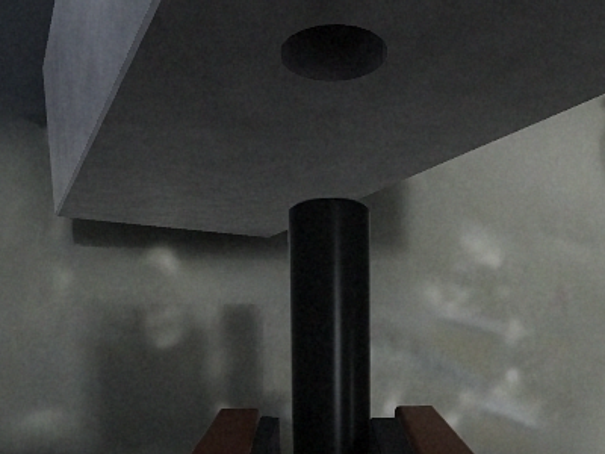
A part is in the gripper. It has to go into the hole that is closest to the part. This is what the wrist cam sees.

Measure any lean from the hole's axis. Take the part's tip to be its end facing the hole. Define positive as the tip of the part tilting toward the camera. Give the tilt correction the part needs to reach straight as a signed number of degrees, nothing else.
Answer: 2

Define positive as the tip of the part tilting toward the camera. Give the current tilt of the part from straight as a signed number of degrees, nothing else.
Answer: -2

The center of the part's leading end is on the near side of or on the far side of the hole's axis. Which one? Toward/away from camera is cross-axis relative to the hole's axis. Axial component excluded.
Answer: Far side

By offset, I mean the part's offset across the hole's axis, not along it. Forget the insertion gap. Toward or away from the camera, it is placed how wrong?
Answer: Too far away from the camera

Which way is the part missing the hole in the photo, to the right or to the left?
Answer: It's missing it to the left.

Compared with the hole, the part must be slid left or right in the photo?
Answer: Right
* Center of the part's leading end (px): (328, 207)
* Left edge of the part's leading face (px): (287, 208)
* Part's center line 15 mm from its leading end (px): (330, 346)
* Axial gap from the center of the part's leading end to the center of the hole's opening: 12.4 mm
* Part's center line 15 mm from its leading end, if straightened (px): (330, 346)
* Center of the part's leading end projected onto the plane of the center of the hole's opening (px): (327, 84)
